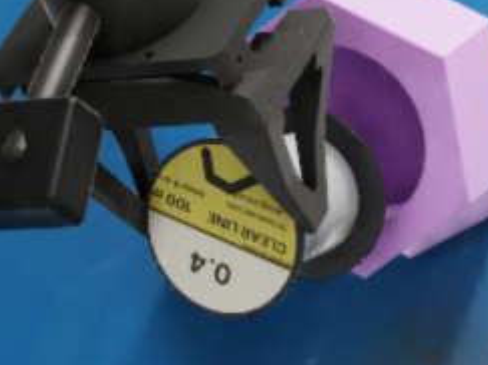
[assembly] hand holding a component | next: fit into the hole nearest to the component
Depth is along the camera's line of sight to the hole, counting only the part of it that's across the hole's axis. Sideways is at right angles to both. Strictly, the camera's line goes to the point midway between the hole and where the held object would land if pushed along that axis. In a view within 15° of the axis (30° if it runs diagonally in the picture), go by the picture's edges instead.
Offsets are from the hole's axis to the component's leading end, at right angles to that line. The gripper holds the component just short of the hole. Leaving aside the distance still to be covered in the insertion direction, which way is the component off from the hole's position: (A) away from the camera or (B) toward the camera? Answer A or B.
A
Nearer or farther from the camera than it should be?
farther
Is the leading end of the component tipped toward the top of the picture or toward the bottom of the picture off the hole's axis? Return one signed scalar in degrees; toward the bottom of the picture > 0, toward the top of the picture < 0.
8
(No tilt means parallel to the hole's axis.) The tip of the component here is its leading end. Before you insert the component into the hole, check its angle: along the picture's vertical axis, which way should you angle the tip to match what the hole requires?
Up
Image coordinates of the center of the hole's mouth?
(337,136)
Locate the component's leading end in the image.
(309,191)
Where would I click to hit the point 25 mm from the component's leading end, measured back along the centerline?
(275,206)
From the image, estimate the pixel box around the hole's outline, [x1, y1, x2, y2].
[251, 44, 424, 227]
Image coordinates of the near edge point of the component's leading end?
(370,145)
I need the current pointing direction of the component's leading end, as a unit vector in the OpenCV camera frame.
[0.56, -0.23, 0.80]
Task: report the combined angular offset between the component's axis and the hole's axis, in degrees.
8
